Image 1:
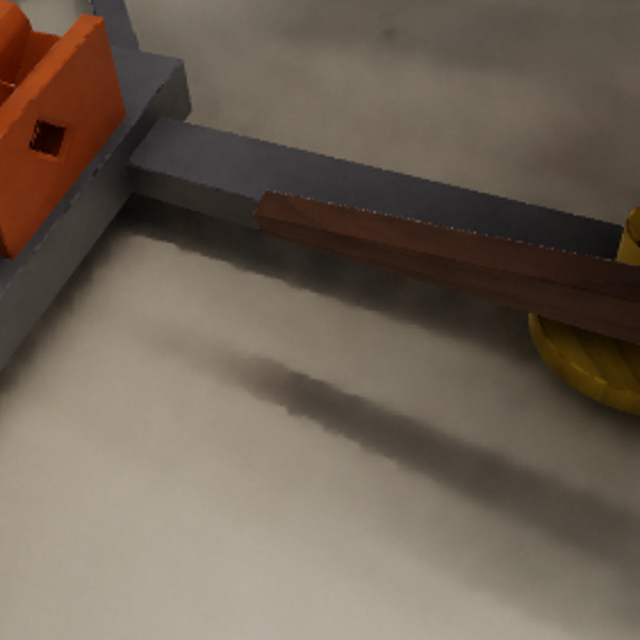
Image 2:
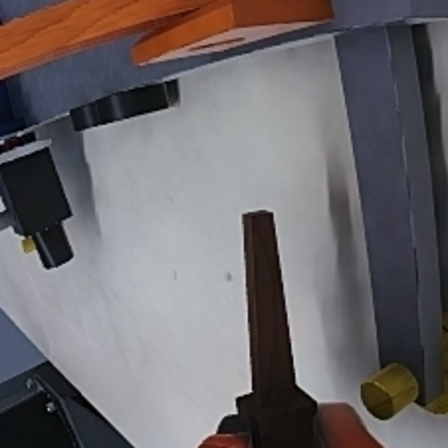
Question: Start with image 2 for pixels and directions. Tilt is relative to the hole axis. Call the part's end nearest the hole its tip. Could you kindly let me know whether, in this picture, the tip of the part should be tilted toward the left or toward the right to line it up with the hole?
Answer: The tip should be tilted toward the left.

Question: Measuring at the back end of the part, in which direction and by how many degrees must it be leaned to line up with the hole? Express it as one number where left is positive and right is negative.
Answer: -7°

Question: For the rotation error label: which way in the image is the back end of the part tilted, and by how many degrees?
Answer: Left, 7°

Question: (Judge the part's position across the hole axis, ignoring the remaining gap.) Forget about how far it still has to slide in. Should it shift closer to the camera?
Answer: Yes

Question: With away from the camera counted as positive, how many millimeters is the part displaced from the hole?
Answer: 2 mm

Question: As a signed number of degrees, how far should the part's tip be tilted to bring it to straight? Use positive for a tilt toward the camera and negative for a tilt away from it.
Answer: +2°

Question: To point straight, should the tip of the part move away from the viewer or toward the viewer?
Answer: toward

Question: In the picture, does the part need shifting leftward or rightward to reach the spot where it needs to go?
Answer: It needs shifting leftward.
